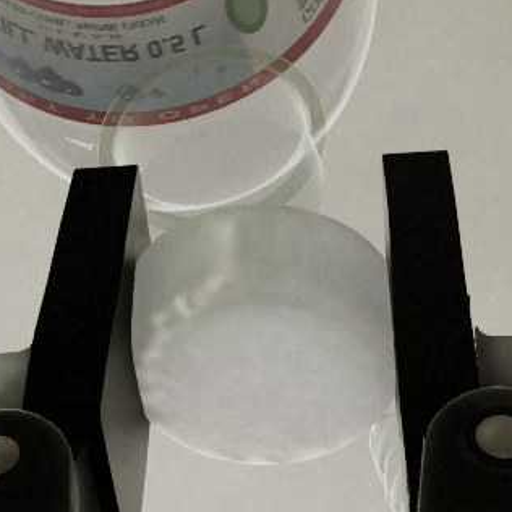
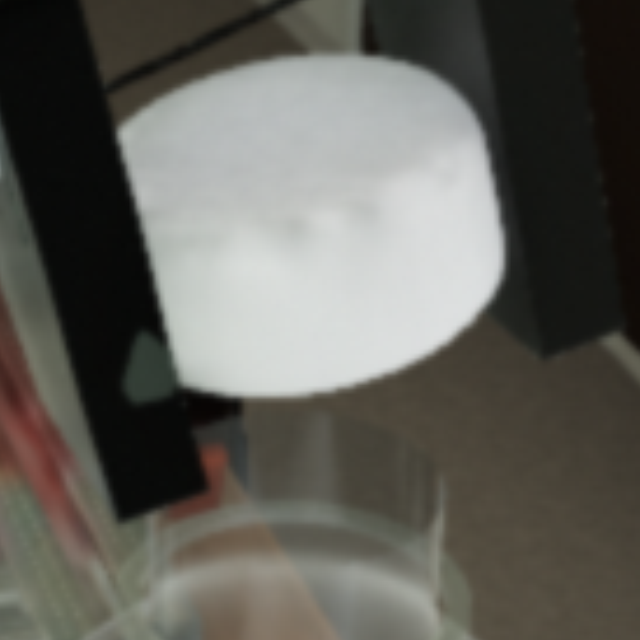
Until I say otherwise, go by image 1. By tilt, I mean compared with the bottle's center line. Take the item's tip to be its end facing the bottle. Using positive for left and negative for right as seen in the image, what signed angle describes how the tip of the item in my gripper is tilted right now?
-13°
